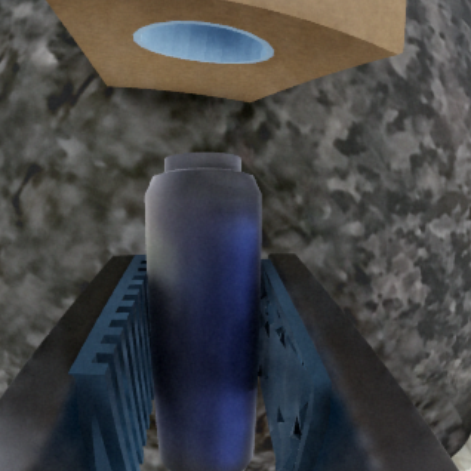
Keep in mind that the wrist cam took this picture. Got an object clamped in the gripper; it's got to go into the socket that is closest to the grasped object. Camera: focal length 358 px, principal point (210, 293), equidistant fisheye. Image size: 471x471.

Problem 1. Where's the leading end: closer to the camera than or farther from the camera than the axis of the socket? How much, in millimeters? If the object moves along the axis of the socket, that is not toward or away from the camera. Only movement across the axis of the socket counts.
0.5 mm farther

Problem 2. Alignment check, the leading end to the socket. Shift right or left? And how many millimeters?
2.7 mm left

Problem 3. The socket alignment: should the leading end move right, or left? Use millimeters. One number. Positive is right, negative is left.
-2.7

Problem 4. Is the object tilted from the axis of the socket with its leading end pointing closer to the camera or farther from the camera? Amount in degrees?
10.5° farther
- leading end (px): (202, 158)
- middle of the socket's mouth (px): (203, 45)
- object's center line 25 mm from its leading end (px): (204, 292)
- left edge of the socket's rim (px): (140, 40)
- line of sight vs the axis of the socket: 72.9°
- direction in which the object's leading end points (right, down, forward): [-0.01, -0.98, -0.21]
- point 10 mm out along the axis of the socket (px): (196, 95)
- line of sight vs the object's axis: 80.7°
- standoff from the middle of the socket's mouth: 21.6 mm
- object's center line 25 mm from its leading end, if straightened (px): (187, 285)
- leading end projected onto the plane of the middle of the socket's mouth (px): (217, 47)
